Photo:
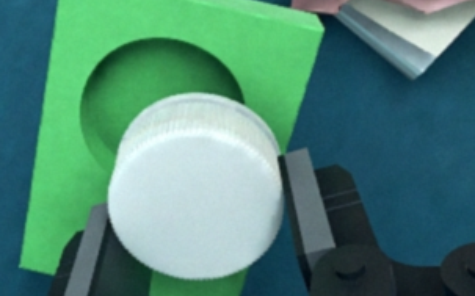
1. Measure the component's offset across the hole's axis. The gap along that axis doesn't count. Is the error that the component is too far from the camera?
Yes
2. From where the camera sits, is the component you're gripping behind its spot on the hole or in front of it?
Behind
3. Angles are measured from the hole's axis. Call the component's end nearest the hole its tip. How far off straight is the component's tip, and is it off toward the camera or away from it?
2°, toward the camera
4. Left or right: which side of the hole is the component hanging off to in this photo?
right
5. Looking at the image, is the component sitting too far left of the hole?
No
